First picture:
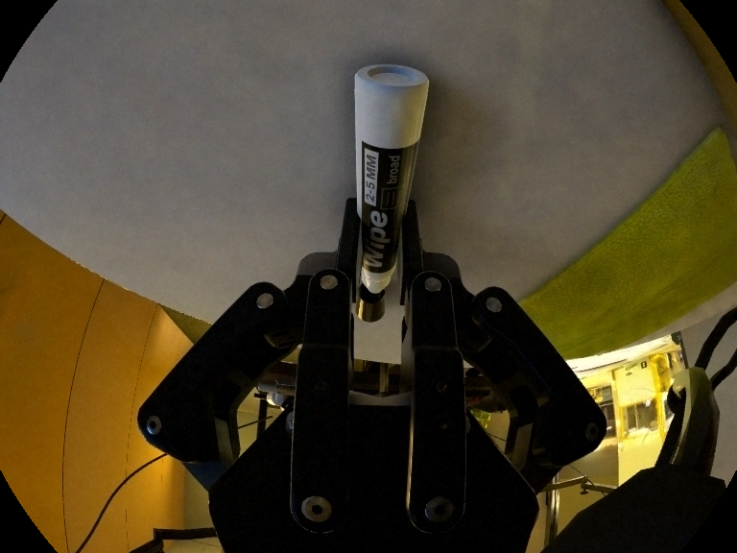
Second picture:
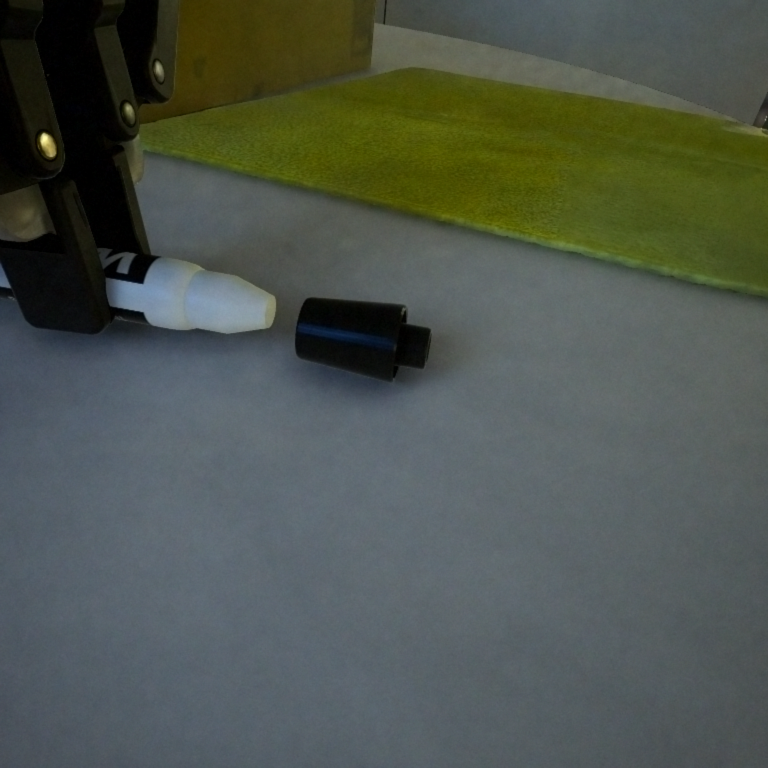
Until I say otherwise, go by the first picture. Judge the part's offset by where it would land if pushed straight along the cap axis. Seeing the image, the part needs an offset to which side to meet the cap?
The left
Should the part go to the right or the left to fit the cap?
It should go to the left.
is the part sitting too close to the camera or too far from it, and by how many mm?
too close to the camera, 2 mm
